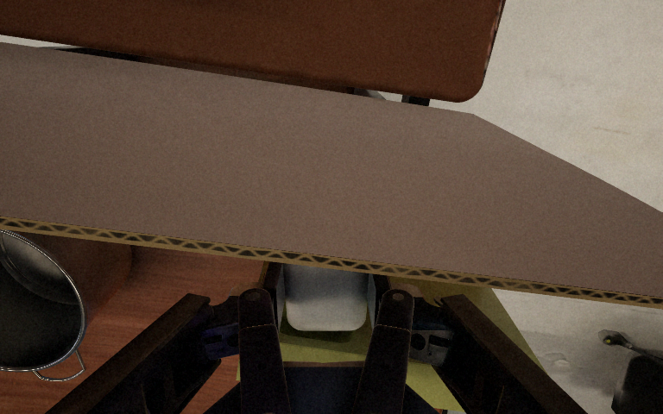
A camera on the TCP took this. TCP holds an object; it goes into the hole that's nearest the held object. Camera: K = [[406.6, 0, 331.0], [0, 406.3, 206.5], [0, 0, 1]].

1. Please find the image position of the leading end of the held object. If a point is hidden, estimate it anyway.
(326, 312)
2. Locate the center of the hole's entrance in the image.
(314, 321)
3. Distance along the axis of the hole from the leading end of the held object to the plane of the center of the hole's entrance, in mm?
7.8 mm
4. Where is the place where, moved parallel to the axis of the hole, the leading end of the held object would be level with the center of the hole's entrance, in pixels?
(323, 324)
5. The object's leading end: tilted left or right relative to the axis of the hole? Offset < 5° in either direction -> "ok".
right
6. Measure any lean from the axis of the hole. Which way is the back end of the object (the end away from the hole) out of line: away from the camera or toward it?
Toward it
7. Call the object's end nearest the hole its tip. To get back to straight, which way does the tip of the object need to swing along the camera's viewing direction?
Toward the camera
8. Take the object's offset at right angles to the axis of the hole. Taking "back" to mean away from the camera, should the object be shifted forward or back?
back
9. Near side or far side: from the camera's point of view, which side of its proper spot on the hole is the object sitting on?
Near side
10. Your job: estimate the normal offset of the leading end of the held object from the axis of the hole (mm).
5.0 mm
